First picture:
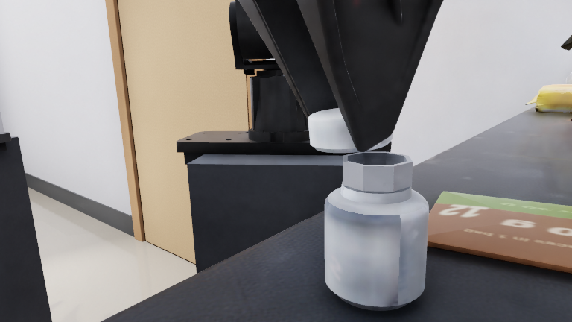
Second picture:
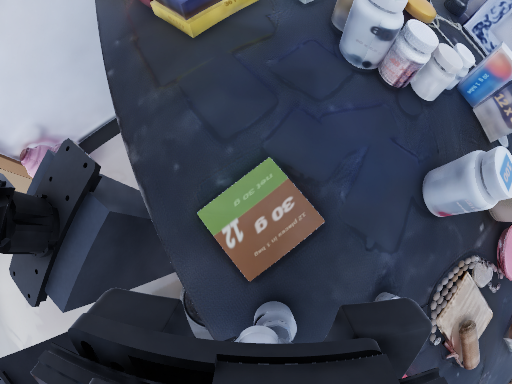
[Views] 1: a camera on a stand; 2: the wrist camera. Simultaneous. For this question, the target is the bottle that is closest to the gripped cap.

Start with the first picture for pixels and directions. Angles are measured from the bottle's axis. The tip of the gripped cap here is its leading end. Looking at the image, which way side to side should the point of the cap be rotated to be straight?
Left
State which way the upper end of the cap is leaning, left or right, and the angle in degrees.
Left, 4 degrees
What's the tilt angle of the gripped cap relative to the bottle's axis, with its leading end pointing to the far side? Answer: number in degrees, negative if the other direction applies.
1
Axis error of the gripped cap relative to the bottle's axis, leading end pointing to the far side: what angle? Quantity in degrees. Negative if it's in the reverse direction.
1
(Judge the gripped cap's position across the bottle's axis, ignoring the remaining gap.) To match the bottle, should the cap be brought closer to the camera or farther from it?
Closer
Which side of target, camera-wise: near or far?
Far.
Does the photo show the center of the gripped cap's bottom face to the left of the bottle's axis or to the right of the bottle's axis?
Left
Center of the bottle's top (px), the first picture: [376, 158]
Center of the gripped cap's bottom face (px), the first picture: [351, 144]
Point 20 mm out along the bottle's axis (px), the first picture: [377, 92]
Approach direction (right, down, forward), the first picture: [0.03, 0.97, 0.22]
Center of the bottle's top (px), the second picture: [276, 337]
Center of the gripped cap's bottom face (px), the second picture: [258, 342]
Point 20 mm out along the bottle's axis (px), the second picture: [278, 350]
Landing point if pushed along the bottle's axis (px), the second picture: [258, 340]
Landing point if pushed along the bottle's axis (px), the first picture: [351, 152]
